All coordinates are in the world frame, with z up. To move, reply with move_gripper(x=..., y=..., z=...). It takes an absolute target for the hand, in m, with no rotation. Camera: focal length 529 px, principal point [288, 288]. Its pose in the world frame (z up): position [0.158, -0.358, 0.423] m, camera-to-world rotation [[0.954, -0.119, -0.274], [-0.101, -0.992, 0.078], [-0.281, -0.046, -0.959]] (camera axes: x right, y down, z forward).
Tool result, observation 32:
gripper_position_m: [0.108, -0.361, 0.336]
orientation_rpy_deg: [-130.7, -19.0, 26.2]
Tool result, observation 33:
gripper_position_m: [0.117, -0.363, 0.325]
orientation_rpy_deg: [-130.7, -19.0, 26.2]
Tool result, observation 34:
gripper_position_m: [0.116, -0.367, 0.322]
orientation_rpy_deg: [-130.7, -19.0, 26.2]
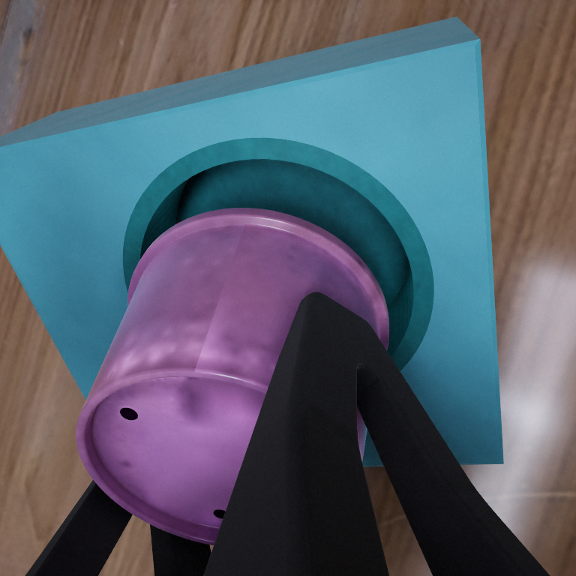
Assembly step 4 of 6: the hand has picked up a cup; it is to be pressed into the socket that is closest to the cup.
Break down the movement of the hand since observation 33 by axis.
[-0.001, -0.004, -0.003]
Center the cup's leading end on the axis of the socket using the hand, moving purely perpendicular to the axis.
move_gripper(x=0.119, y=-0.363, z=0.324)
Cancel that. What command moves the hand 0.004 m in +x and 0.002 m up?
move_gripper(x=0.120, y=-0.367, z=0.324)
